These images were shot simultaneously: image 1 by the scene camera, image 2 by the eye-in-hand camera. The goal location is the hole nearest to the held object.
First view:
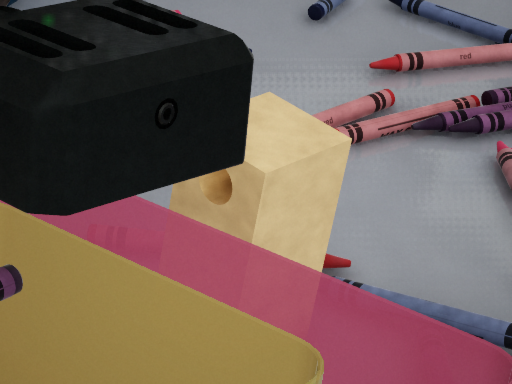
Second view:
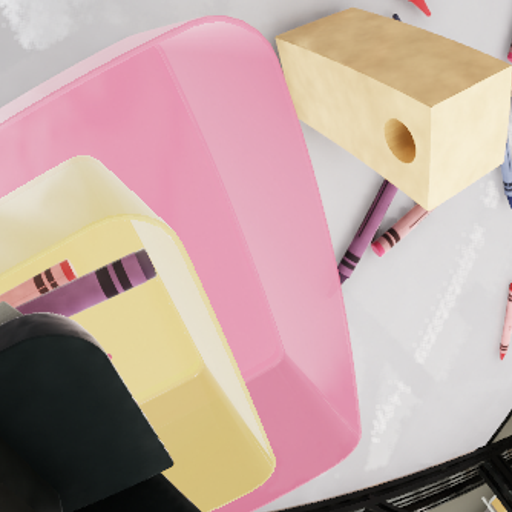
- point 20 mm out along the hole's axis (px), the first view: (167, 201)
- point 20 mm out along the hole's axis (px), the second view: (347, 168)
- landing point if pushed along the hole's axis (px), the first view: (215, 196)
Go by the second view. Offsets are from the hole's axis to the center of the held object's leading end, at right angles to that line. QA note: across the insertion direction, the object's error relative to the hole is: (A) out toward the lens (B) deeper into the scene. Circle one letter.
B
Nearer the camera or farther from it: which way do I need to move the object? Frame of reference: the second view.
Nearer the camera.
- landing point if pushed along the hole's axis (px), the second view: (390, 137)
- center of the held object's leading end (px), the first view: (14, 277)
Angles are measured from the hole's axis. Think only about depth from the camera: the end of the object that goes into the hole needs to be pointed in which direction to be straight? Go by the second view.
Away from the camera
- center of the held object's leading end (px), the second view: (151, 261)
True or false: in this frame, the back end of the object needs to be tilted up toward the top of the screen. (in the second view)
False
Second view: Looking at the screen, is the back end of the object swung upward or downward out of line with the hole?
upward
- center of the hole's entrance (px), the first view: (215, 182)
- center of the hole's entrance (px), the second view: (399, 141)
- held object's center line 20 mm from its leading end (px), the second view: (80, 294)
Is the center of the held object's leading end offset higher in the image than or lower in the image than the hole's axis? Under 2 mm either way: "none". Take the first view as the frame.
lower
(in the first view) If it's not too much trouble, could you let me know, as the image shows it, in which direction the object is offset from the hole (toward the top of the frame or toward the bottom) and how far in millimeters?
Toward the bottom of the frame, 3.7 mm
